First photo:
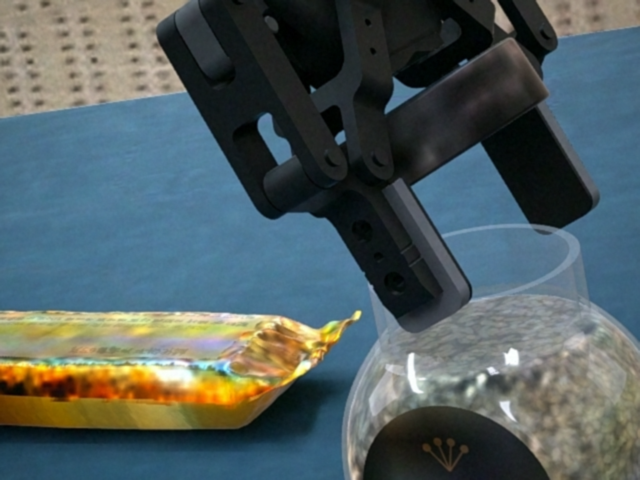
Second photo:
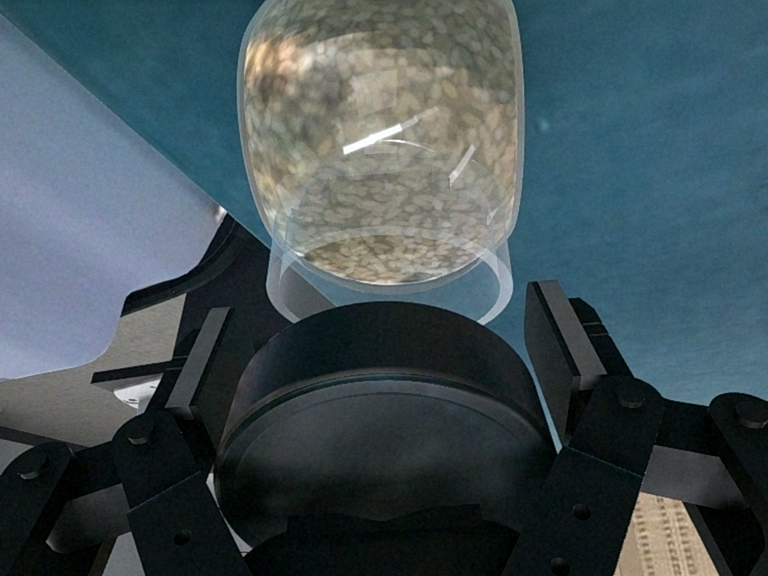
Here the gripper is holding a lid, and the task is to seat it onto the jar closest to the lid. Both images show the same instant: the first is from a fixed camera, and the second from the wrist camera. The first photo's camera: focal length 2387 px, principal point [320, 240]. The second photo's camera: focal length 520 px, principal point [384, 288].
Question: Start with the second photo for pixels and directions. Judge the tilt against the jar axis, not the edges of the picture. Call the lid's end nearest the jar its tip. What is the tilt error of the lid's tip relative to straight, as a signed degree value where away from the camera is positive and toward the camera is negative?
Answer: +27°
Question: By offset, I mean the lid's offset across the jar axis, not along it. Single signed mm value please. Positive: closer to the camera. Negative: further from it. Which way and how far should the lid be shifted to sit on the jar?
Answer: -1
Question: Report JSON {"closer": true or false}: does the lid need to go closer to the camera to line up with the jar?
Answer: {"closer": false}
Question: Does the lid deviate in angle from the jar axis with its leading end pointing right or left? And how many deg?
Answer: 1° left
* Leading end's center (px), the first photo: [451, 159]
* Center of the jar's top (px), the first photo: [473, 263]
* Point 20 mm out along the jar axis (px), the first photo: [461, 197]
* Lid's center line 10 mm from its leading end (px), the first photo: [431, 129]
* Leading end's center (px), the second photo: [386, 422]
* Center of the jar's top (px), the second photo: [389, 297]
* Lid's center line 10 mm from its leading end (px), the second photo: [386, 459]
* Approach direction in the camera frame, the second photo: [0.01, -0.87, 0.49]
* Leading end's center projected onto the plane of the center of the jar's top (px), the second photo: [387, 296]
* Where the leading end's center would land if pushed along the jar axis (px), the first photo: [470, 264]
